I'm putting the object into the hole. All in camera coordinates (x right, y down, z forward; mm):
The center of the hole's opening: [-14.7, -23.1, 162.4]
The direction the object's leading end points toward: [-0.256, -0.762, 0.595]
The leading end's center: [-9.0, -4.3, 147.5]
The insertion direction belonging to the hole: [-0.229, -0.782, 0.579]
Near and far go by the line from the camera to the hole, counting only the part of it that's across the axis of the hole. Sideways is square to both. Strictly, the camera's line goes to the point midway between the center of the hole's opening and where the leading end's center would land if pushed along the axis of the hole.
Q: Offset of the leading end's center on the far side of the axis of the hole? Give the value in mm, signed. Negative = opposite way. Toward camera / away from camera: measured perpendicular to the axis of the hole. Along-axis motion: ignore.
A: -1
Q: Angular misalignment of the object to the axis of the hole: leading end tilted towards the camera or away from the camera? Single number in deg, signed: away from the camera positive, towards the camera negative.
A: 1
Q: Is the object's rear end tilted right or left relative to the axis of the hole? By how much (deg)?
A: right, 2°
